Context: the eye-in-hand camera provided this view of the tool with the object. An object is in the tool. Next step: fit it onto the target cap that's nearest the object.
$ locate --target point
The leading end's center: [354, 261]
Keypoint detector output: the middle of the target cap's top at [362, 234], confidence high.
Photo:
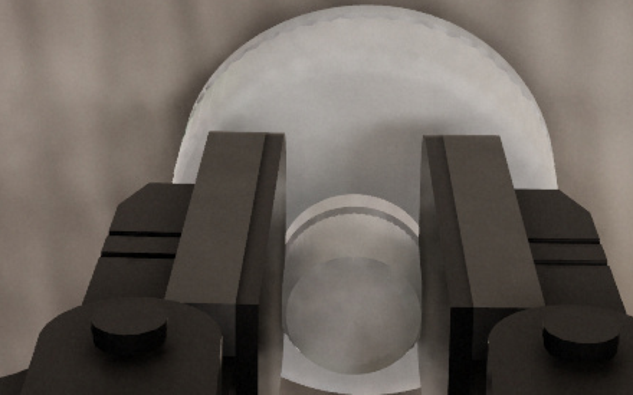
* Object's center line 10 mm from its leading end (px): [352, 315]
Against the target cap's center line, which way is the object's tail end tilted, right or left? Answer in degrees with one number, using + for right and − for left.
1
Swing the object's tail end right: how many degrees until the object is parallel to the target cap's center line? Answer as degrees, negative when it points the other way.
-1
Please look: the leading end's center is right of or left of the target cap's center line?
Left
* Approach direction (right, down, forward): [0.05, -0.32, 0.94]
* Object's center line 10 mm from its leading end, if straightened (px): [351, 317]
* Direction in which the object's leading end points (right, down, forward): [0.04, -0.30, 0.95]
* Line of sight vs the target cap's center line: 29°
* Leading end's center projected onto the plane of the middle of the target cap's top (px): [356, 233]
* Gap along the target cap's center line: 5 mm
